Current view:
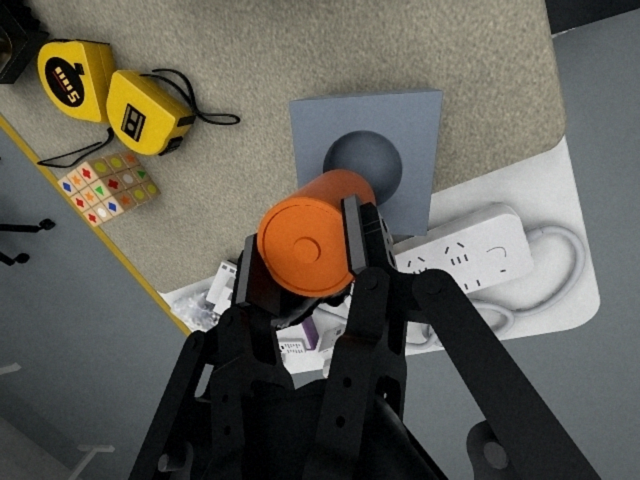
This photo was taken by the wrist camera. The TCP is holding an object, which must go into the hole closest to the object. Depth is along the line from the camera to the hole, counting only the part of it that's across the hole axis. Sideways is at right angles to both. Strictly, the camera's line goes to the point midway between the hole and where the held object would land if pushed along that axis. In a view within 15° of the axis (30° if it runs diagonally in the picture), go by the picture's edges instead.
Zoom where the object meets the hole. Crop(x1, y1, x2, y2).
crop(250, 100, 470, 320)
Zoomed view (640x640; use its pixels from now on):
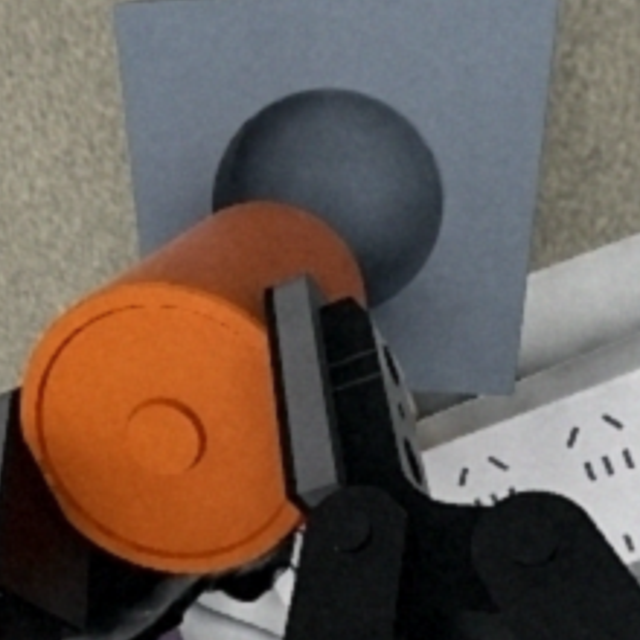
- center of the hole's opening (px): [323, 210]
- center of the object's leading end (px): [263, 303]
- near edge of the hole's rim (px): [376, 99]
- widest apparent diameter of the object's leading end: 202 px
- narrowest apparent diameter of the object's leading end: 193 px
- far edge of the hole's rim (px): [277, 306]
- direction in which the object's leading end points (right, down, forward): [0.25, -0.37, 0.89]
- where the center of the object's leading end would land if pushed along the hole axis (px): [267, 295]
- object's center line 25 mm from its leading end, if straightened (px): [242, 346]
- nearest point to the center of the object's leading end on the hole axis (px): [320, 217]
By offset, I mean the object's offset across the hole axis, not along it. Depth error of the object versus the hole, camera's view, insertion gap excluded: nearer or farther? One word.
farther
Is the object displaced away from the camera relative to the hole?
Yes
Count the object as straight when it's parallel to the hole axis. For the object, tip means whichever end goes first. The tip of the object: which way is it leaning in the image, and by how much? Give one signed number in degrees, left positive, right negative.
-3.1°
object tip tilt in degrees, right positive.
3.1
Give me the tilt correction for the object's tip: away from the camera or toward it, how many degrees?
Toward the camera, 5.9°
